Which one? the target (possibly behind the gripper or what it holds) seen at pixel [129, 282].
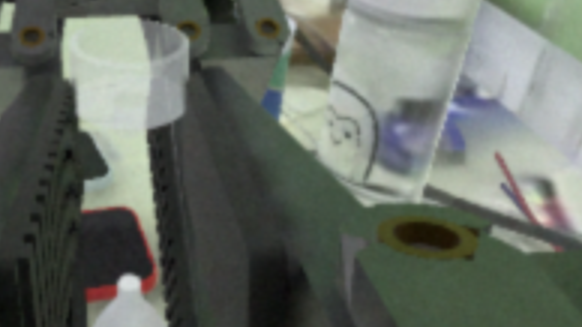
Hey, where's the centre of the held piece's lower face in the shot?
(129, 130)
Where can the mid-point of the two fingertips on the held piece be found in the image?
(131, 135)
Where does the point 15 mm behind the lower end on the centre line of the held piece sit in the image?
(129, 51)
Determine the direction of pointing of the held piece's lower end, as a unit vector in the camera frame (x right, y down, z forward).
[0.00, 0.82, 0.57]
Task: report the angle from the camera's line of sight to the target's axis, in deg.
46.1°
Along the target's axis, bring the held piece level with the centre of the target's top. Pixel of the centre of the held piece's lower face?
(129, 276)
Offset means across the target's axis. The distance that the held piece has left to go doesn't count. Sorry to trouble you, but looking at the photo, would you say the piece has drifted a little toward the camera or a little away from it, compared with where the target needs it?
away
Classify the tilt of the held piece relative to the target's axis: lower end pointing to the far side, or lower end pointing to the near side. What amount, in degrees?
far side, 0.9°
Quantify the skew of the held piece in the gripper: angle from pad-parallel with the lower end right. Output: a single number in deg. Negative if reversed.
-1.9
